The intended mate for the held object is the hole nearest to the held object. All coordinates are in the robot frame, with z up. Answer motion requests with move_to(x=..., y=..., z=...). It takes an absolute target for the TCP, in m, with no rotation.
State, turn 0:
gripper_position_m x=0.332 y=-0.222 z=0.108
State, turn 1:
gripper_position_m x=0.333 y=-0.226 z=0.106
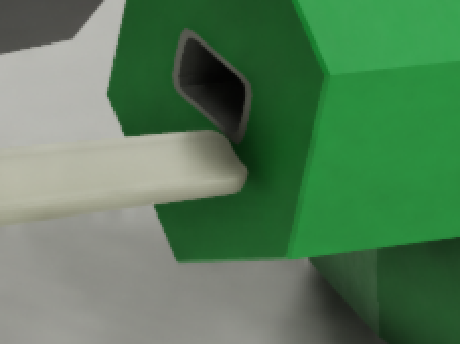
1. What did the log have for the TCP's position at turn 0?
x=0.332 y=-0.222 z=0.108
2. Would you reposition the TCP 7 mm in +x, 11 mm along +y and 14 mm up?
move_to(x=0.340, y=-0.215, z=0.120)
